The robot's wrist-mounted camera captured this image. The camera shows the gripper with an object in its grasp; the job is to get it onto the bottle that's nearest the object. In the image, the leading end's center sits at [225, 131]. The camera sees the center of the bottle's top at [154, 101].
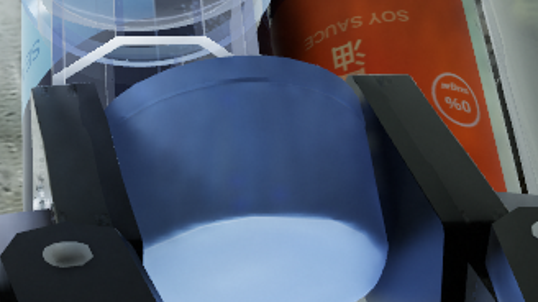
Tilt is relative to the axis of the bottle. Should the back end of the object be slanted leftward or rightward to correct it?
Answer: It should be slanted leftward.

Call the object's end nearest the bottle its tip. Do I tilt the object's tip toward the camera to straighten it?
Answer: No.

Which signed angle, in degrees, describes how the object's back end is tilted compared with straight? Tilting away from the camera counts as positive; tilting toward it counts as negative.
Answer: +4°

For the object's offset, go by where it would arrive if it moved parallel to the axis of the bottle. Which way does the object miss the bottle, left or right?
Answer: right

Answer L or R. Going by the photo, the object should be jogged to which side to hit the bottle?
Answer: L

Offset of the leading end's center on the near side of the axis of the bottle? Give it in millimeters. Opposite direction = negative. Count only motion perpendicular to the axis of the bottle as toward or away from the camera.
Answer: -2

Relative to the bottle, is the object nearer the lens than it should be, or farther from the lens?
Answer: Farther

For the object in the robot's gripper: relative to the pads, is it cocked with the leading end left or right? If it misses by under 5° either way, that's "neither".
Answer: neither
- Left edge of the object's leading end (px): [91, 146]
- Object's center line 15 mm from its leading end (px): [243, 251]
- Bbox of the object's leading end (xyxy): [91, 53, 361, 198]
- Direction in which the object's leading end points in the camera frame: [-0.03, -0.82, 0.58]
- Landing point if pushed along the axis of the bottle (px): [222, 105]
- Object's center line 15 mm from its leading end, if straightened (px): [237, 246]
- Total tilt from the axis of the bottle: 5°
